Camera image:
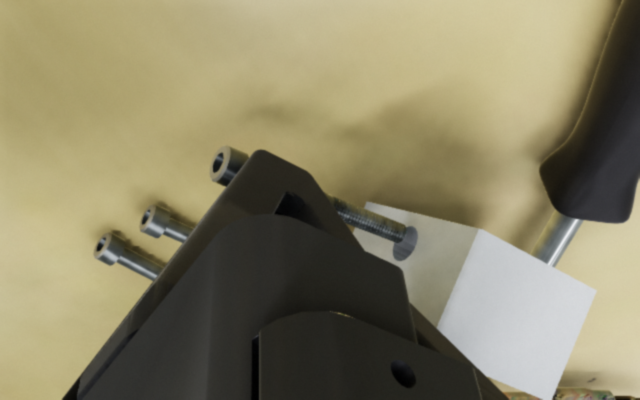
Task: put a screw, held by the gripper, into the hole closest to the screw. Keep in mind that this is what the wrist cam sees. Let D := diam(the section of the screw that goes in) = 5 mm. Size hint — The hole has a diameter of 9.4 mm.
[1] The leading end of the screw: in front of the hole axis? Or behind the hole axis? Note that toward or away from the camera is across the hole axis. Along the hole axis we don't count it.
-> Behind
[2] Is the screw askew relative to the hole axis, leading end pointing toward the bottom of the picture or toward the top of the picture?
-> Up
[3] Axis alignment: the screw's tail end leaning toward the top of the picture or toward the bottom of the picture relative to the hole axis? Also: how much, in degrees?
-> Down, 4°
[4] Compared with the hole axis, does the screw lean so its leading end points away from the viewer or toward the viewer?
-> Away
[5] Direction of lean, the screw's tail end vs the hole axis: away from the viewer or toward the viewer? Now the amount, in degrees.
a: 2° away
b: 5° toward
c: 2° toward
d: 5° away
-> b
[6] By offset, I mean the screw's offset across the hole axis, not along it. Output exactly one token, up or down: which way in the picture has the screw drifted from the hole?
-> up
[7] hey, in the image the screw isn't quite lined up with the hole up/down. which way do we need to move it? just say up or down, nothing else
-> down
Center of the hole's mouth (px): (405,243)
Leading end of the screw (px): (401,233)
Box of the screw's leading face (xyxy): [394, 224, 407, 243]
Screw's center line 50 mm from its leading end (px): (225,165)
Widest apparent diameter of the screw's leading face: 20 px
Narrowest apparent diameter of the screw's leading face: 12 px
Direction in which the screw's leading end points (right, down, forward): [0.80, 0.31, 0.51]
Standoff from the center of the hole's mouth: 1.3 mm
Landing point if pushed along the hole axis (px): (405,235)
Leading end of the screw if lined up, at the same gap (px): (401,241)
